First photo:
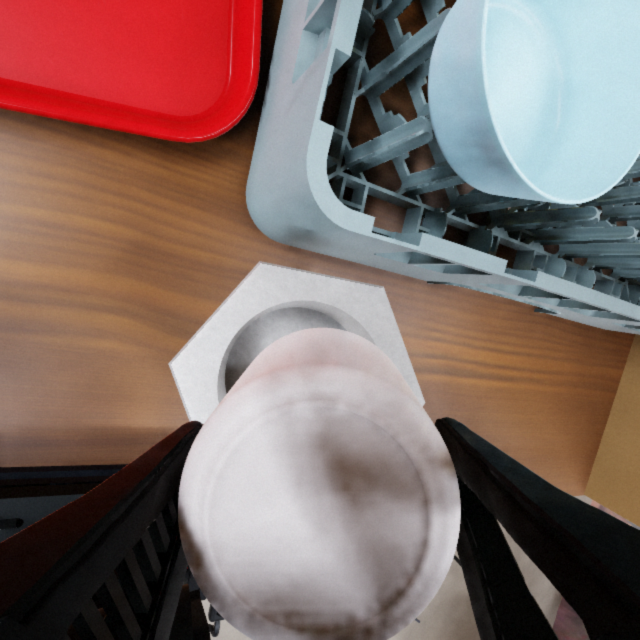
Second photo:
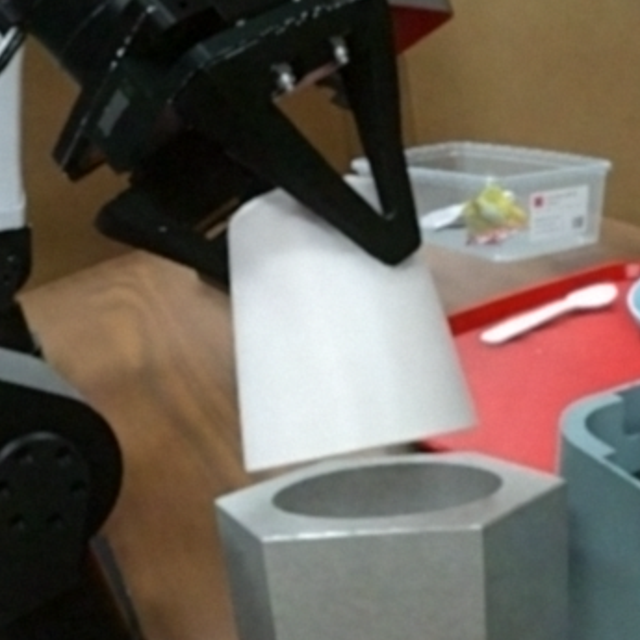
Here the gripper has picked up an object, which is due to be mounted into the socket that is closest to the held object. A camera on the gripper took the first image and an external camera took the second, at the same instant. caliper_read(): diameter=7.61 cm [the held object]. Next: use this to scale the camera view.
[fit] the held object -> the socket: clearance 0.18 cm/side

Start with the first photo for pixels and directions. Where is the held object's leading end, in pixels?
(322, 416)

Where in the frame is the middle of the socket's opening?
(304, 384)

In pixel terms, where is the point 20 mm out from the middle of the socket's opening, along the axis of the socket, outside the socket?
(310, 390)

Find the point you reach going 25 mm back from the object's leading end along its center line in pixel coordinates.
(321, 432)

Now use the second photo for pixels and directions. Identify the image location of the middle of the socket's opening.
(386, 486)

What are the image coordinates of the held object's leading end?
(362, 448)

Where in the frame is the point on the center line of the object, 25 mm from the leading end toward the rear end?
(347, 373)

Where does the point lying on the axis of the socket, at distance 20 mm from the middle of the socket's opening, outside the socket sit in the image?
(382, 429)

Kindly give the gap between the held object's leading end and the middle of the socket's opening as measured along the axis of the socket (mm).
16.0

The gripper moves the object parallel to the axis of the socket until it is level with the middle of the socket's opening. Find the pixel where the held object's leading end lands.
(367, 495)

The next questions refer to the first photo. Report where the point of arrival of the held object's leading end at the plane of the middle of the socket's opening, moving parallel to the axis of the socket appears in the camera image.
(316, 409)

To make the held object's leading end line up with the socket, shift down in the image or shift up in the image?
Up

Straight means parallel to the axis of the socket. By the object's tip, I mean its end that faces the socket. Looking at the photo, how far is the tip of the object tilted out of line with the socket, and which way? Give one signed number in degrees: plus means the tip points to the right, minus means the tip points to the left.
10.7°

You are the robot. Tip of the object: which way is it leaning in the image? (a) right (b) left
a

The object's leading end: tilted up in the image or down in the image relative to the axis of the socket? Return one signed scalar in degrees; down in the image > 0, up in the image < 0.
-0.2

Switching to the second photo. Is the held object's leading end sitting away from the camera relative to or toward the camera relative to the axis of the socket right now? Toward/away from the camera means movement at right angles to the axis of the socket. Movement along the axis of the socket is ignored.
Toward
